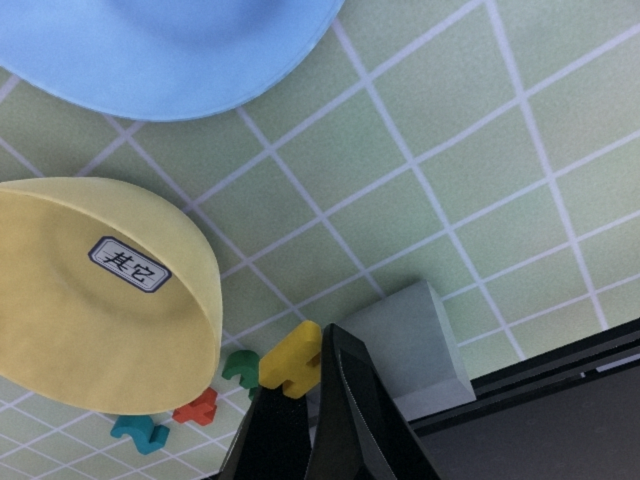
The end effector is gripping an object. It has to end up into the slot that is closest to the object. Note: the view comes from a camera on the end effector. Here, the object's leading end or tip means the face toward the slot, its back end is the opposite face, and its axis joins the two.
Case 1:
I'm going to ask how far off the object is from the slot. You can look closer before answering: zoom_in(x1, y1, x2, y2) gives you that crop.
zoom_in(240, 300, 420, 480)
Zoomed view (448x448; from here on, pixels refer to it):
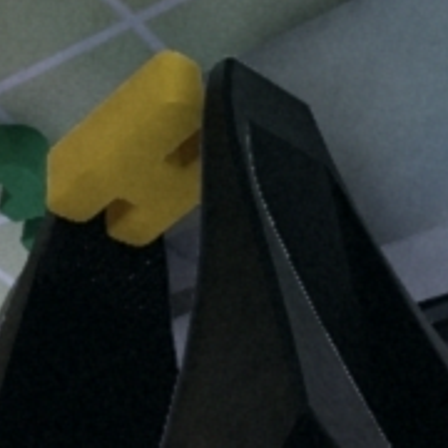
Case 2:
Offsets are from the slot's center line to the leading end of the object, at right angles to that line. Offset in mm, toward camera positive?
1.7 mm
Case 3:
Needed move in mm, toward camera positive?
-1.7 mm
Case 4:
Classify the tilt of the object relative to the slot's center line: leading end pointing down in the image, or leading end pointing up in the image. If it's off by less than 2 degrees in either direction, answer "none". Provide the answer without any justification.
Up
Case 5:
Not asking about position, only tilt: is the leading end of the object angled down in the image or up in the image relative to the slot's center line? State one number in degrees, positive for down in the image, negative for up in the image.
-12
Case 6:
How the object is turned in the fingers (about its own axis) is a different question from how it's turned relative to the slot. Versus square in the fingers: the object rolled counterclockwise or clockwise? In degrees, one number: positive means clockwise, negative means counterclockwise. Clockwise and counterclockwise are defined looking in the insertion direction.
-4
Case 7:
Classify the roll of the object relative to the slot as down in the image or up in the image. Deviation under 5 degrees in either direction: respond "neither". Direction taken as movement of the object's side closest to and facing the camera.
Up
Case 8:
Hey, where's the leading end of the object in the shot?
[200, 173]
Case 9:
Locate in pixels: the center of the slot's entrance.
[231, 241]
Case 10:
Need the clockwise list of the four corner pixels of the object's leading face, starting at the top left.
[138, 195], [259, 96], [272, 148], [143, 249]
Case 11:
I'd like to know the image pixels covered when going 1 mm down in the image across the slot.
5.7
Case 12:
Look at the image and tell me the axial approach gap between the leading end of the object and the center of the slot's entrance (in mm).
16.1
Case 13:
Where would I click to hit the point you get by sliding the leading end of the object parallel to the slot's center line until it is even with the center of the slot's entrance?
[254, 218]
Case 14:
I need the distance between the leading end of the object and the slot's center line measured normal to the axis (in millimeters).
5.9
